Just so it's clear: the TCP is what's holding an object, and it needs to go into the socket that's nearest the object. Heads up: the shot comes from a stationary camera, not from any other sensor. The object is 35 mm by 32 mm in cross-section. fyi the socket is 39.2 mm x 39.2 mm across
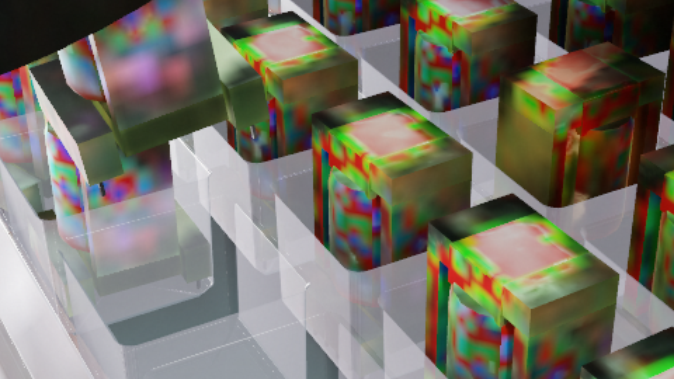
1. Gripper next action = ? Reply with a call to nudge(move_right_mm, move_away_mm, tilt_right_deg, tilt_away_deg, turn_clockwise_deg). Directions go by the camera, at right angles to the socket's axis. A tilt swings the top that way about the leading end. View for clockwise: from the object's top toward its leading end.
nudge(2.2, 0.2, 8, 2, -2)
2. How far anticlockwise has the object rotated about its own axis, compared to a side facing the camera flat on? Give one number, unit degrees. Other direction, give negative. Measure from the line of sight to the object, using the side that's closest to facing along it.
12
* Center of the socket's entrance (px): (181, 263)
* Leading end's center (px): (157, 135)
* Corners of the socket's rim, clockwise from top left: (53, 242), (231, 191), (315, 286), (121, 349)
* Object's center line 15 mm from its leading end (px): (140, 67)
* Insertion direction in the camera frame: [0.01, 0.85, 0.52]
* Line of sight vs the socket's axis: 55°
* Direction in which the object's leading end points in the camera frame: [0.13, 0.81, 0.57]
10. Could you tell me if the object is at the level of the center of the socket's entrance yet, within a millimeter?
No
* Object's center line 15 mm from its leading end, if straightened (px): (151, 64)
